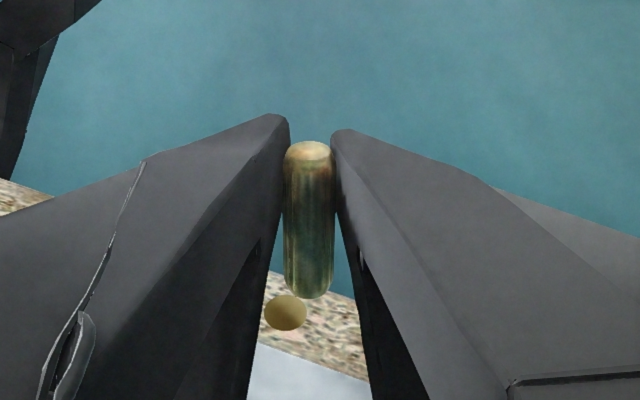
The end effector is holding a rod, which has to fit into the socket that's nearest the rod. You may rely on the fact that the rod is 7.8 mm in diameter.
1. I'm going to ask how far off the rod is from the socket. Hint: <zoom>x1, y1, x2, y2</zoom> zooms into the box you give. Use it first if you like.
<zoom>70, 50, 420, 400</zoom>
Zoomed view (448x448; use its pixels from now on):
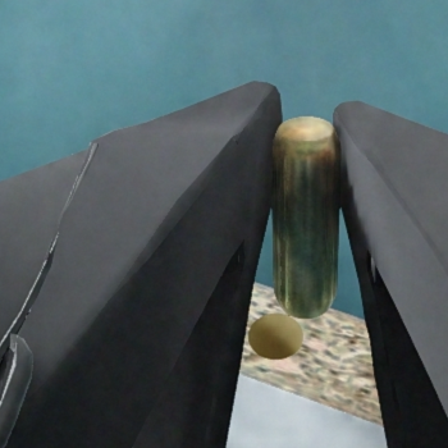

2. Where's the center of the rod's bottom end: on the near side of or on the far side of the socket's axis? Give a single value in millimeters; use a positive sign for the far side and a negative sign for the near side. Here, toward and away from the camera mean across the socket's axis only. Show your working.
Lower end at x=305, y=304, socket at x=275, y=336
Gap along the axis ≈ 19.6 mm
Pushed straight in, it lands at x=302, y=388
Its miss has a component of 51.6 px to the near side
Scale that way ≈ 6.03 px/mm
Offset = 51.6 / 6.03 = 8.6 mm
Answer: -8.6

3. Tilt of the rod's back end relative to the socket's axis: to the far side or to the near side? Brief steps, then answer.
Lower end at x=305, y=304
20 mm back along its center line: x=306, y=164
If it were straight, that would be at x=308, y=195
The difference has a component of 35.0 px to the far side
At about 6.58 px/mm, that's 35.0 / 6.58 = 5.3 mm
Its back end leans asin(5.3 / 20) = 15° that way, so its lower end points to the near side
Answer: far side
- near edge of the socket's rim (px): x=275, y=360
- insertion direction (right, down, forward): [-0.03, 0.68, 0.73]
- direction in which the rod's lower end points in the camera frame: [-0.01, 0.85, 0.53]
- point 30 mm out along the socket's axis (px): x=274, y=196
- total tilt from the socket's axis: 15°
